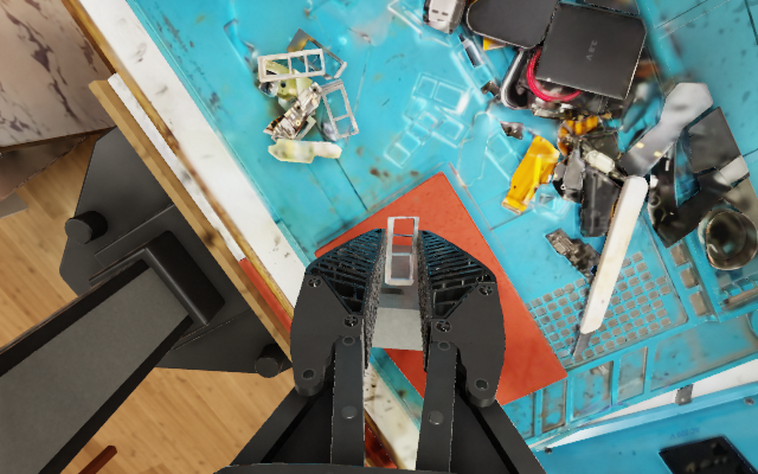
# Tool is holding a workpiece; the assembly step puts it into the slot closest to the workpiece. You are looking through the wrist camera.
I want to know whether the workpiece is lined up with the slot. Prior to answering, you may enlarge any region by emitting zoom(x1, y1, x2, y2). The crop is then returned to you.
zoom(290, 200, 460, 370)
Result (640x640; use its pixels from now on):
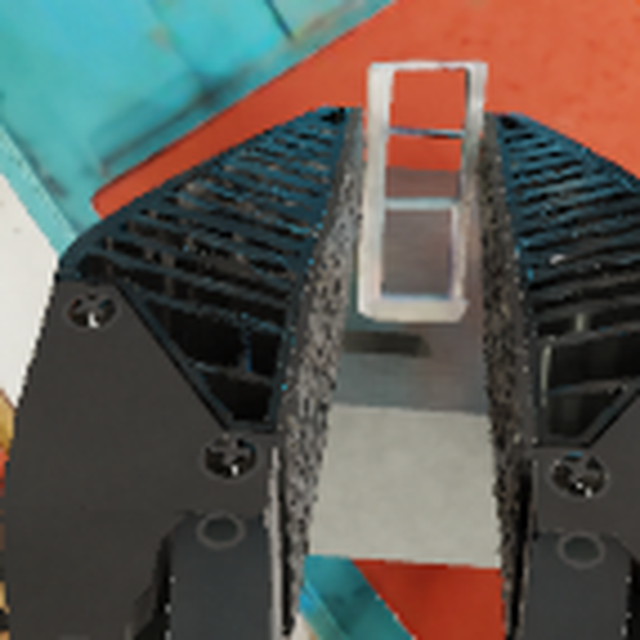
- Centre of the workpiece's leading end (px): (409, 317)
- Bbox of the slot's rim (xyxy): [295, 326, 431, 357]
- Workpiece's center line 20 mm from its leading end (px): (419, 181)
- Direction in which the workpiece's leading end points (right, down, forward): [-0.04, 0.91, 0.41]
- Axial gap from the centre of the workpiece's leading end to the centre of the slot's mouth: 0.72 cm
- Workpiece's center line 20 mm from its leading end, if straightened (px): (422, 177)
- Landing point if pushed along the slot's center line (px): (405, 365)
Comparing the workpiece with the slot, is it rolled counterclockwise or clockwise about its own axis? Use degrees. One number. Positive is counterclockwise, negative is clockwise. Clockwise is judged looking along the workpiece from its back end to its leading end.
2.8
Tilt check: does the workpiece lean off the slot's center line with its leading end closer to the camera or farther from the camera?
Farther
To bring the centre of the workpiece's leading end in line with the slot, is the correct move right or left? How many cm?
0.60 cm left
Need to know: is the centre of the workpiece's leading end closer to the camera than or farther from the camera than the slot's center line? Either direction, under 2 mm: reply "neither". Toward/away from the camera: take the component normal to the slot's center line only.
Closer
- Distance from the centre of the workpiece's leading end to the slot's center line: 0.83 cm
